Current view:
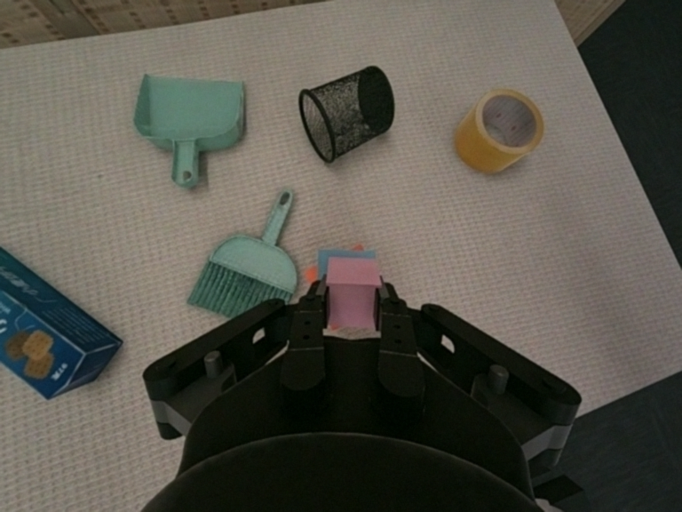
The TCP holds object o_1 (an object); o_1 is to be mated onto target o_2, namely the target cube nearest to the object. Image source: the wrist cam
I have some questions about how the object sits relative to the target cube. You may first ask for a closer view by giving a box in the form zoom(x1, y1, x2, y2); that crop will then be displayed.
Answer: zoom(250, 250, 390, 390)
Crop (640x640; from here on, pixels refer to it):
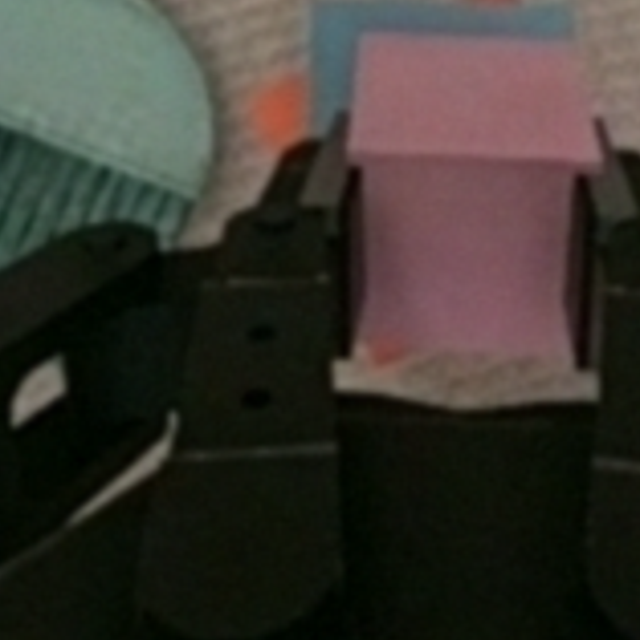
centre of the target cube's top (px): [442, 134]
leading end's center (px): [466, 127]
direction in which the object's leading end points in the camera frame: [0.06, -0.44, 0.90]

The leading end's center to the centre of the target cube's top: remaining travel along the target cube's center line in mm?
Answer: Hard to tell from nearly end-on: probably 12 to 31 mm. A look from the side would settle it.
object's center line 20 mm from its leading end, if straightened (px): [482, 120]
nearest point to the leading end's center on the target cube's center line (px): [451, 130]
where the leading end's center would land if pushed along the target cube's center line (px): [456, 131]

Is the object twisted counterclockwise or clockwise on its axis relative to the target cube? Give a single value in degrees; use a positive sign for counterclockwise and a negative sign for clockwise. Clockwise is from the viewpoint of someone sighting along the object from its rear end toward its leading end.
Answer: +1

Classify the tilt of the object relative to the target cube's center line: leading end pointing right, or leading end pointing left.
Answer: right

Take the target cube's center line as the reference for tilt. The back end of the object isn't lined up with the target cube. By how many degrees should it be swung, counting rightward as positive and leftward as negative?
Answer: +7°

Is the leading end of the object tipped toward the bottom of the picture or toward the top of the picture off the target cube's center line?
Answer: up

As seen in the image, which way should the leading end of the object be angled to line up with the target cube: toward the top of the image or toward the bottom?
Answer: bottom

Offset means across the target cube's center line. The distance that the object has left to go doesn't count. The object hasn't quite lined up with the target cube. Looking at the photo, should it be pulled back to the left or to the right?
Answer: It should be pulled back to the left.

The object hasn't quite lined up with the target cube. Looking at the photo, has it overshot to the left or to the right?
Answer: It has overshot to the right.
